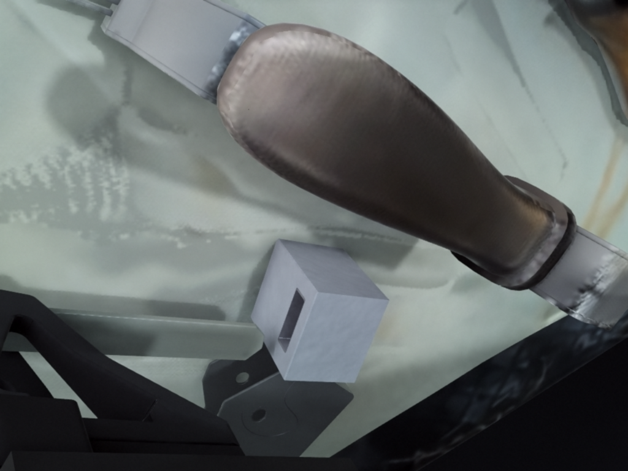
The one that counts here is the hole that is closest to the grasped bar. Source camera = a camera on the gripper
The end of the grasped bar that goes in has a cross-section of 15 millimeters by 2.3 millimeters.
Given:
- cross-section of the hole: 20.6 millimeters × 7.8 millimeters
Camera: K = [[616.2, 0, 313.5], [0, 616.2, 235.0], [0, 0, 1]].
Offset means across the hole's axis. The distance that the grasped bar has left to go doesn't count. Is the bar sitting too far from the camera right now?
Yes
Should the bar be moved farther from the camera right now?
No
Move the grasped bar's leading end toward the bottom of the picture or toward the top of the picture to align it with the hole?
up
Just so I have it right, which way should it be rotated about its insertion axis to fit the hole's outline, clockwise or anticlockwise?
Anticlockwise
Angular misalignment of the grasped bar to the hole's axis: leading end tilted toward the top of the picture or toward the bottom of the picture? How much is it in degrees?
up, 0.1°
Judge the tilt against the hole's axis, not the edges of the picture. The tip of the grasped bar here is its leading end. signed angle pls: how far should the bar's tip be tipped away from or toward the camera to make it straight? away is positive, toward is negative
-2.2°
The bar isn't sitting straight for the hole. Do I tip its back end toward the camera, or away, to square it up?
Away
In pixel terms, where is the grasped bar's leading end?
(262,342)
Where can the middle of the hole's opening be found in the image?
(291,320)
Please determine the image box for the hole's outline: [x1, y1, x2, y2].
[278, 289, 304, 351]
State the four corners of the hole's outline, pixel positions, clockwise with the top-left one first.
(296,289), (304,301), (285,351), (278,338)
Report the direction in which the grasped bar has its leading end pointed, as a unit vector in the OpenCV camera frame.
[0.85, 0.14, 0.50]
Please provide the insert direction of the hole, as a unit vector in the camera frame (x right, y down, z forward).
[0.87, 0.14, 0.47]
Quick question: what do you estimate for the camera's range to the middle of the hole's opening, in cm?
21.7 cm
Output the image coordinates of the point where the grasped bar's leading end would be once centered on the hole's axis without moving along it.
(276,319)
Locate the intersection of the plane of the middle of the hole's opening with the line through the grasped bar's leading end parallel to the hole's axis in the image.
(277,343)
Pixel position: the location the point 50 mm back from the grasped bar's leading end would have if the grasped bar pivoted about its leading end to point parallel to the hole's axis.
(119,332)
